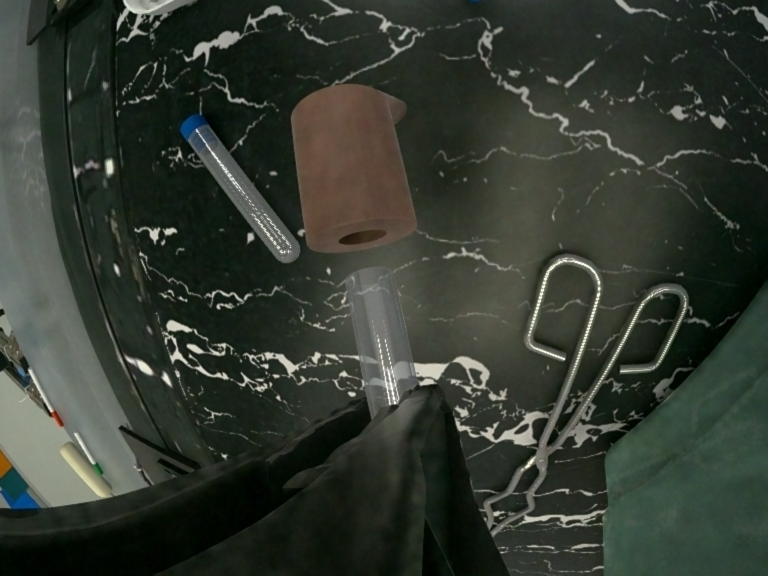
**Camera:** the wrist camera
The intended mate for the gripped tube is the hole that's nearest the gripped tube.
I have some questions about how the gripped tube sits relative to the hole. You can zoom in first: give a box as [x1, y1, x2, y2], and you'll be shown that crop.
[190, 150, 500, 460]
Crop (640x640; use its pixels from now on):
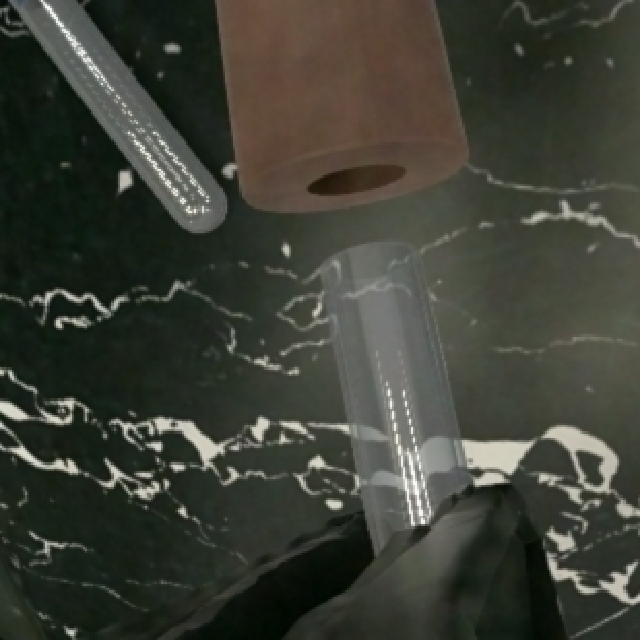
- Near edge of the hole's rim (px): (354, 167)
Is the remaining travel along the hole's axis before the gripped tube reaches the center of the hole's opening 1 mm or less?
No
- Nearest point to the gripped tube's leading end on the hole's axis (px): (372, 267)
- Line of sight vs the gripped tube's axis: 68°
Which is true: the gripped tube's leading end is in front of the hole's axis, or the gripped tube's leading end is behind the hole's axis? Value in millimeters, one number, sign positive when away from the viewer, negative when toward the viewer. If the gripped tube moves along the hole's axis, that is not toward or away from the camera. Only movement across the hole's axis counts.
-4.5
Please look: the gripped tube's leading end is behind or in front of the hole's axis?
In front
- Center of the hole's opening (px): (356, 180)
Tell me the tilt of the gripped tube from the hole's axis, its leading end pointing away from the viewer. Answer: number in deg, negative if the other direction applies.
+14
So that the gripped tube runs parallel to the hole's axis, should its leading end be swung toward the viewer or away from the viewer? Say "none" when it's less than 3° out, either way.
Toward
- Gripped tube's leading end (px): (370, 262)
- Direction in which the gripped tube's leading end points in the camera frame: [-0.20, -0.92, 0.33]
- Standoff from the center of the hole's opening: 11.4 mm
